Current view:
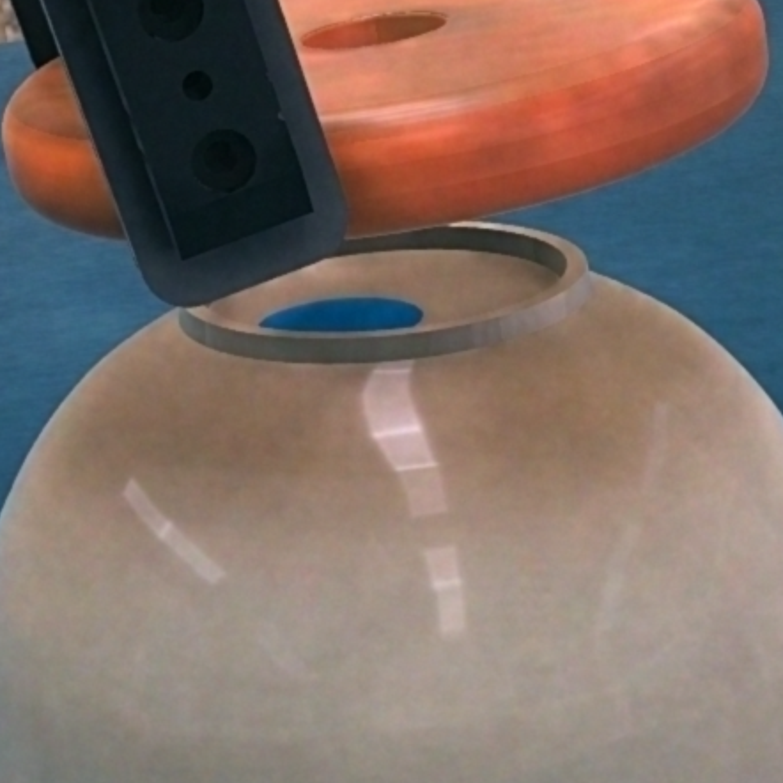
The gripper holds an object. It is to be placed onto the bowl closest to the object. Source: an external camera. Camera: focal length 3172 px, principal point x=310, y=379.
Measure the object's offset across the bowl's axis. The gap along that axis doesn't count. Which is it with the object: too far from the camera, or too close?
Too close to the camera, 15.3 mm.
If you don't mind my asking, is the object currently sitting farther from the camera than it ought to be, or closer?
closer
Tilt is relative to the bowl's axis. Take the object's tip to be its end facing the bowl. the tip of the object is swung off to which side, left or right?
right
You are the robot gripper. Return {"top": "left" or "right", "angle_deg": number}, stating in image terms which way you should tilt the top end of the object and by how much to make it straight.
{"top": "right", "angle_deg": 4}
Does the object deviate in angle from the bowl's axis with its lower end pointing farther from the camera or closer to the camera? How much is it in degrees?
0°
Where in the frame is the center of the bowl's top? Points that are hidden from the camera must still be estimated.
x=382, y=276
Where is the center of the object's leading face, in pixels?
x=391, y=145
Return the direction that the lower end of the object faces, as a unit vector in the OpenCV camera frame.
[0.15, 0.94, 0.30]
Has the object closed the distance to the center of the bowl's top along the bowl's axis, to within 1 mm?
No
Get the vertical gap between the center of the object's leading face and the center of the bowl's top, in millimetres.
20.1
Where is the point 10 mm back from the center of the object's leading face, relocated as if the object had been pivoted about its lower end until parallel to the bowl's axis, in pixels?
x=384, y=60
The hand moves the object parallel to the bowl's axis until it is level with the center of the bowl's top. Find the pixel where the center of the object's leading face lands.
x=405, y=309
